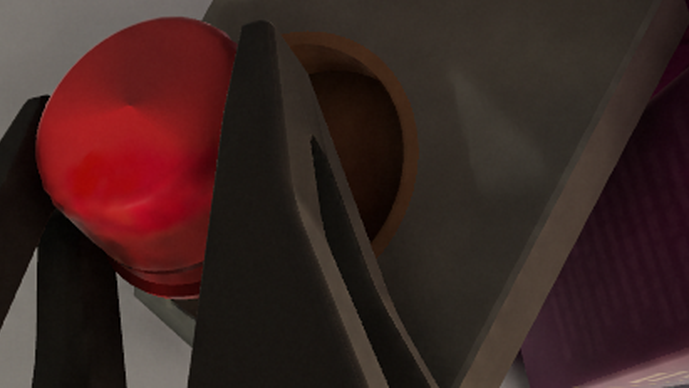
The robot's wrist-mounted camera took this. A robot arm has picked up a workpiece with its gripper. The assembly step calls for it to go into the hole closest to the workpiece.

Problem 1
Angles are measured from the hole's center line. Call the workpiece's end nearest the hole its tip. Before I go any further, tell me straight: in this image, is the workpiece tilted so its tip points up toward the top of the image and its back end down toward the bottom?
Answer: No

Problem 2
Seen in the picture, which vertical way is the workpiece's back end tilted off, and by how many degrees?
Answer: Up, 14°

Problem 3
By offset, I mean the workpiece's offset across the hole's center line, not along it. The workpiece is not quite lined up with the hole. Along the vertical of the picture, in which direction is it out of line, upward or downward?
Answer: Downward
